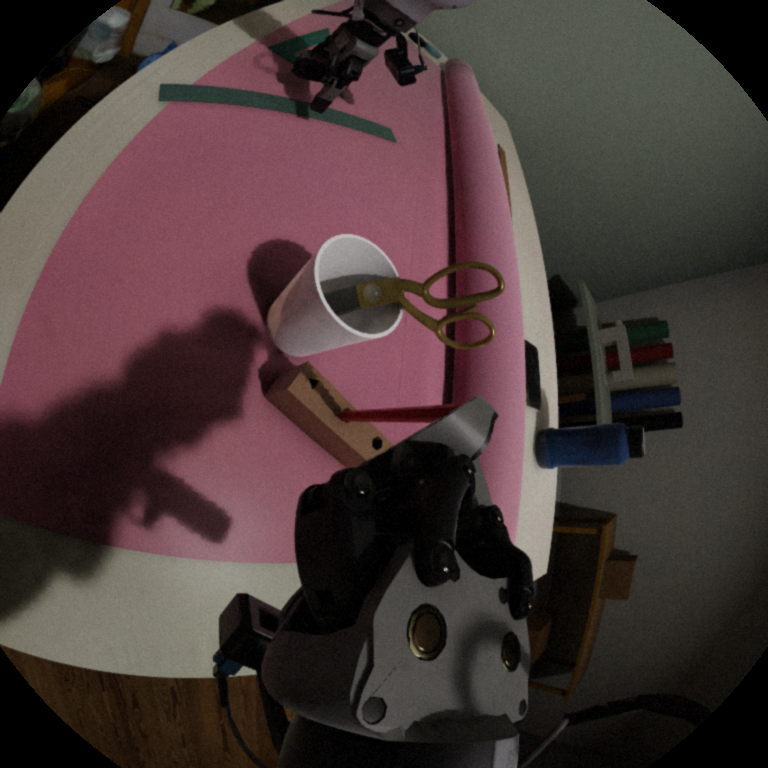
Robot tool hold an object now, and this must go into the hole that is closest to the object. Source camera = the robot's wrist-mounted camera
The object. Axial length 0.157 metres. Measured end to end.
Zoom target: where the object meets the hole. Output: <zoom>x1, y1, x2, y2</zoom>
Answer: <zoom>280, 370, 380, 470</zoom>
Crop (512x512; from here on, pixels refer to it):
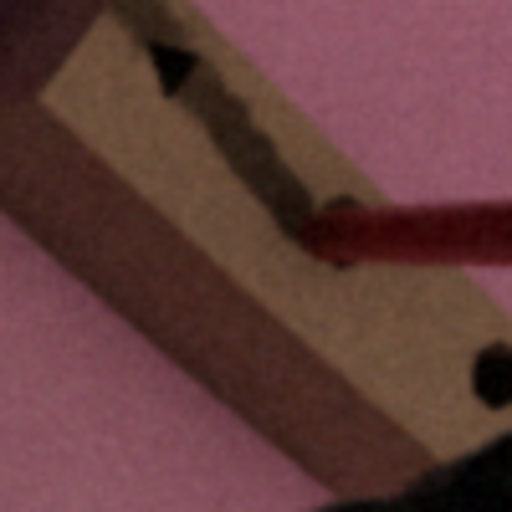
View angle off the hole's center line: 35°
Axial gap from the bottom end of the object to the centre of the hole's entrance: 3 mm
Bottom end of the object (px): (321, 235)
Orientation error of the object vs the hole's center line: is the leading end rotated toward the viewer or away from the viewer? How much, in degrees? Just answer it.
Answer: 13° away
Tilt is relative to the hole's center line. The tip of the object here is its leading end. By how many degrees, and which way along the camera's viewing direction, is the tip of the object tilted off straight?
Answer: 13° away from the camera
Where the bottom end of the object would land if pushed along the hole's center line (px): (310, 236)
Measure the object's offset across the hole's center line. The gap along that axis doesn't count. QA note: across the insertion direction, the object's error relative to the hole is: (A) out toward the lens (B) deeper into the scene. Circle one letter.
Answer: A
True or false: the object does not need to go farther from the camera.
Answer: False
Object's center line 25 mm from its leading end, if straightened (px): (415, 225)
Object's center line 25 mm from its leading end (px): (382, 234)
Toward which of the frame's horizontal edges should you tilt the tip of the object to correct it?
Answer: Toward the bottom edge
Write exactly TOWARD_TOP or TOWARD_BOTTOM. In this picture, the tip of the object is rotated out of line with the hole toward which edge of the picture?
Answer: TOWARD_TOP
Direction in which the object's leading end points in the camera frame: [-0.48, 0.10, 0.87]
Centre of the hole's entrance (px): (344, 231)
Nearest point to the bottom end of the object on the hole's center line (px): (355, 230)
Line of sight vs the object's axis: 21°
